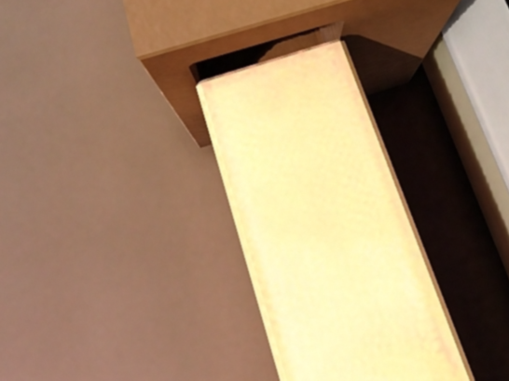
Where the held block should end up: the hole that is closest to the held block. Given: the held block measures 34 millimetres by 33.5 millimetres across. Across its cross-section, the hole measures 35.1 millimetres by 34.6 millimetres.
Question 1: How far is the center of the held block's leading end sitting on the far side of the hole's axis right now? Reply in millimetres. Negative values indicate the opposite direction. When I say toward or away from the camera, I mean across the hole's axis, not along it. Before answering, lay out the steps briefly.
Leading end at [270, 80], hole at [269, 67]
Gap along the axis ≈ 2.6 mm
Pushed straight in, it lands at [267, 71]
Its miss has a component of 2.6 px farther from the camera
Scale that way ≈ 1.27 px/mm
Offset = 2.6 / 1.27 = 2.0 mm
Final answer: 2.0
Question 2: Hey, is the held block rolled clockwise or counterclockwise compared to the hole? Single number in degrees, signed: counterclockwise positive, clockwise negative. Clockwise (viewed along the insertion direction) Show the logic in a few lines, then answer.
Across its leading end, its midline runs from [202, 101] to [335, 60]
Matched to the hole, that would run from [202, 102] to [336, 60]
So it's rolled about 1° clockwise
Final answer: -1
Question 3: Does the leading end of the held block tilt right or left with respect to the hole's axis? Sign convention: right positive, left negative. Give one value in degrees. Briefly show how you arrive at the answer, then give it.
Leading end at [270, 80]
50 mm back along its center line: [341, 295]
If it were straight, that would be at [338, 297]
The difference has a component of 3.2 px right
At about 4.74 px/mm, that's 3.2 / 4.74 = 0.7 mm
Its rear end leans asin(0.7 / 50) = 1° that way, so its leading end points left
Final answer: -1
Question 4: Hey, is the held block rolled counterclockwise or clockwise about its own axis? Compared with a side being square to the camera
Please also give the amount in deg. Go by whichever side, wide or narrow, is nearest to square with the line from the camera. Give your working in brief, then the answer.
Across its leading end, its midline runs from [202, 101] to [335, 60]
Square to the camera, that would run from [203, 103] to [336, 58]
So it's rolled about 5° clockwise
Final answer: 5 degrees clockwise
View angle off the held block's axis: 74 degrees
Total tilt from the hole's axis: 1 degree
